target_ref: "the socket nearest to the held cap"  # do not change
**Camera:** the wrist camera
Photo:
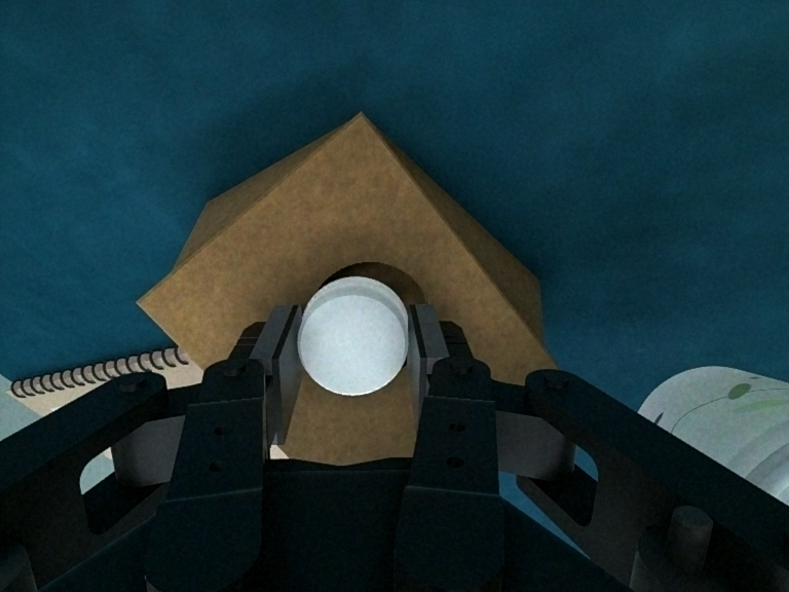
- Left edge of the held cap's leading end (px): [302, 327]

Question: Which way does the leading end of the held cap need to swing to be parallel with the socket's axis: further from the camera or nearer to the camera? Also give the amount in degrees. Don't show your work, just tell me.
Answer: Nearer, 1°

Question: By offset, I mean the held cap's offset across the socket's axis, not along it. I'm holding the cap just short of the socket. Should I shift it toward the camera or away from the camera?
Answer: I should shift it toward the camera.

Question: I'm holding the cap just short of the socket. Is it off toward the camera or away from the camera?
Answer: It's off away from the camera.
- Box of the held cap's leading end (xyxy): [302, 275, 408, 376]
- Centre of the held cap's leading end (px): [355, 327]
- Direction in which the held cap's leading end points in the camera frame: [-0.04, -0.25, 0.97]
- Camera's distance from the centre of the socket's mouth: 16.7 cm
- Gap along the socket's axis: 1.5 mm
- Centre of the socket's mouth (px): [369, 321]
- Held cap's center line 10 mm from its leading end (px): [354, 338]

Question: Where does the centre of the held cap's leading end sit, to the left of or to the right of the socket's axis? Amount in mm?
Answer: Left, 4.1 mm

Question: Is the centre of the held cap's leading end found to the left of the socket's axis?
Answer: Yes
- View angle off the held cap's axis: 17°
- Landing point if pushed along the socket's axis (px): [355, 325]
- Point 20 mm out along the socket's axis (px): [371, 343]
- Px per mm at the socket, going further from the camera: 3.2
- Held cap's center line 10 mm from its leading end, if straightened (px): [355, 338]
